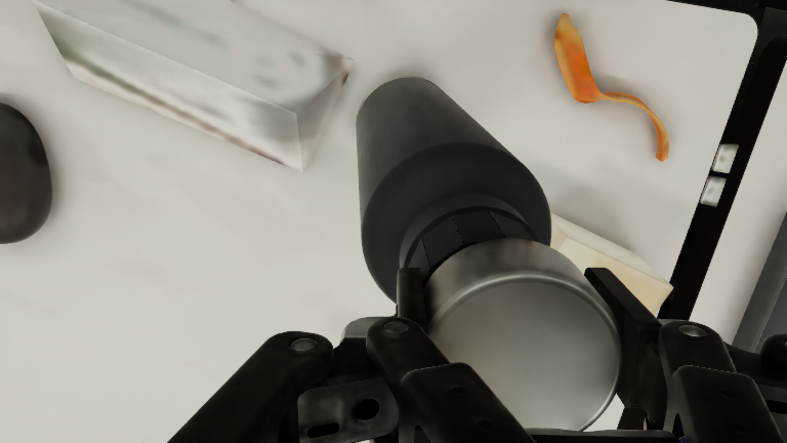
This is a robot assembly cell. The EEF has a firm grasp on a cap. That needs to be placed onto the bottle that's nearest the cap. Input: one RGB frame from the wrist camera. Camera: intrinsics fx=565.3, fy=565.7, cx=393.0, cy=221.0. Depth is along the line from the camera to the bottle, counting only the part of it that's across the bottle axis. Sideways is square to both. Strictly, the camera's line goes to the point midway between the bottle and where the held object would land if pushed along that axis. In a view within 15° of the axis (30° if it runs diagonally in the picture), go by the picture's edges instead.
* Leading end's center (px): (504, 322)
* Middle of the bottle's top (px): (490, 308)
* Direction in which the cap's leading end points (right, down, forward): [0.03, -0.29, 0.96]
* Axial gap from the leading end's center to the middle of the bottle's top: 6 mm
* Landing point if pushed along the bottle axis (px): (499, 312)
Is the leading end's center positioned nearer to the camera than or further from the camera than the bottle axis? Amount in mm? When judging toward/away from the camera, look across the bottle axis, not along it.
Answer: 3 mm further
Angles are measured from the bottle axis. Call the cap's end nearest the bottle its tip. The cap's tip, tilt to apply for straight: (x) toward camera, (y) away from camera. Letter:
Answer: x
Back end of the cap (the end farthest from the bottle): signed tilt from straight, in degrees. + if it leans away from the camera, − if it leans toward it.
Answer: -6°
